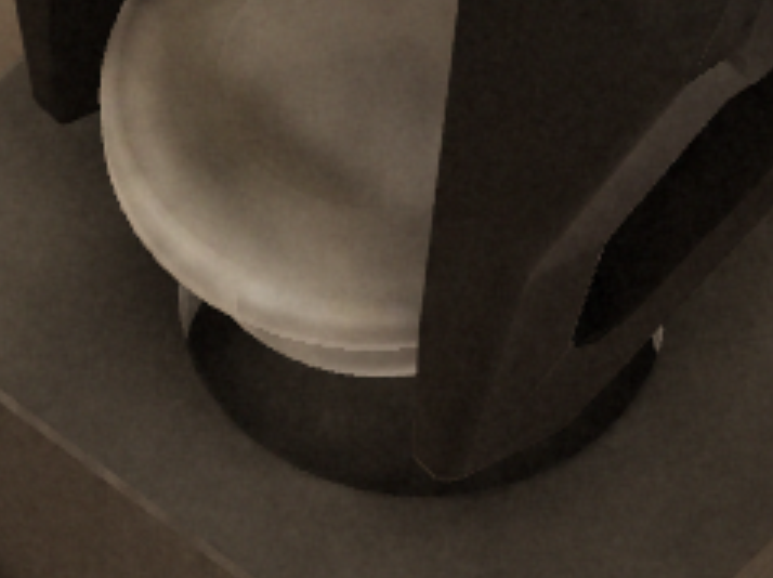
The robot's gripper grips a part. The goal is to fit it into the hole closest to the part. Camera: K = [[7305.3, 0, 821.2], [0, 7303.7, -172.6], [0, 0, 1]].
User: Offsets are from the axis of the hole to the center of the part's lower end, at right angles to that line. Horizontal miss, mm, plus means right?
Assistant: -3.0 mm
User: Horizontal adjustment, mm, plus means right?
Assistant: 3.0 mm
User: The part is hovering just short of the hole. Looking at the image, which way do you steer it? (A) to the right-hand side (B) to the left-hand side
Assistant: A
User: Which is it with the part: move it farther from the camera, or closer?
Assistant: Move it closer to the camera, 1.0 mm.
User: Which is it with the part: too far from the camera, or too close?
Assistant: Too far from the camera, 1.0 mm.
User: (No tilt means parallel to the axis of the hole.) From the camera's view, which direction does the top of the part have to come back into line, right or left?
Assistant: Right
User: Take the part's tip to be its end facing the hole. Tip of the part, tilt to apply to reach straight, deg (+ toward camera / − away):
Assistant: 3°
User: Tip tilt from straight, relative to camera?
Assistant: 3° away from the camera.
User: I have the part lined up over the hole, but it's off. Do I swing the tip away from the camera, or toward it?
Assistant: Toward the camera.
